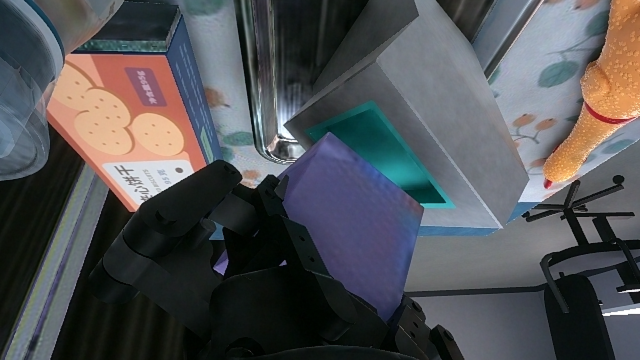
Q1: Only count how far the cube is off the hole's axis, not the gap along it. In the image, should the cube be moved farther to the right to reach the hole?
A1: Yes
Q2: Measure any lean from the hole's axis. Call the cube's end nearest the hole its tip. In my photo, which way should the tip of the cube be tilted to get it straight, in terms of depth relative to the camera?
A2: Toward the camera
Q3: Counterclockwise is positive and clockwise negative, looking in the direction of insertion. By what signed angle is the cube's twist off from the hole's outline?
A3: +9°
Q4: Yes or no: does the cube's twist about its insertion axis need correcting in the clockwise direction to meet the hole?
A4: Yes
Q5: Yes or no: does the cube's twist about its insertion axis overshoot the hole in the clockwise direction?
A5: No
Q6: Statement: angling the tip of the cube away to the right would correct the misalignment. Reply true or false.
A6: true
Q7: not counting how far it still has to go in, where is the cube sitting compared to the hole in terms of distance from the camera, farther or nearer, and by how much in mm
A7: farther, 4.5 mm
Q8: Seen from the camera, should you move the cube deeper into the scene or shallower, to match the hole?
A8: Shallower
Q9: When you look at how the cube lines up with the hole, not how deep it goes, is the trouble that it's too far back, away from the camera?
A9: Yes
